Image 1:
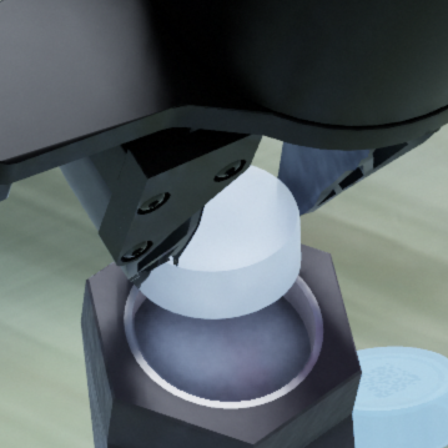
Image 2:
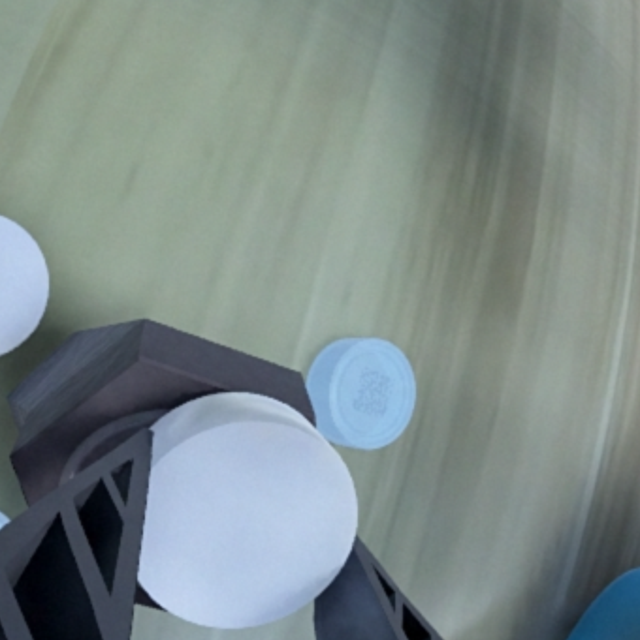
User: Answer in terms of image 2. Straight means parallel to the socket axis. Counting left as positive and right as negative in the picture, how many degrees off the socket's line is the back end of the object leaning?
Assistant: -8°

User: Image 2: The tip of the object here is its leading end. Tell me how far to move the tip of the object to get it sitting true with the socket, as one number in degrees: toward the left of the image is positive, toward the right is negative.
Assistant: -8°

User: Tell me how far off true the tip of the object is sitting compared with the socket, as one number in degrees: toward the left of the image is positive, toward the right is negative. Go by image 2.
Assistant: 8°

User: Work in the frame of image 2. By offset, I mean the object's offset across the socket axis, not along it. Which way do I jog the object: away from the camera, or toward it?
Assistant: away

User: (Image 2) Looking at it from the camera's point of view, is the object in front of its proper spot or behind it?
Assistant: front

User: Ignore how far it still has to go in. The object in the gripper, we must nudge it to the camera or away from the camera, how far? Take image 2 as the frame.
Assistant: Away from the camera, 7 mm.

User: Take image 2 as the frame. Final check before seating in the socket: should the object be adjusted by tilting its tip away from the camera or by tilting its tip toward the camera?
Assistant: It should be adjusted by tilting its tip 12° toward the camera.

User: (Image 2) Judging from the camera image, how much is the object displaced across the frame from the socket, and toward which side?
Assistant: 9 mm toward the right

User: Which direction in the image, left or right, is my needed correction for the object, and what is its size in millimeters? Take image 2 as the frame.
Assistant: Left, 9 mm
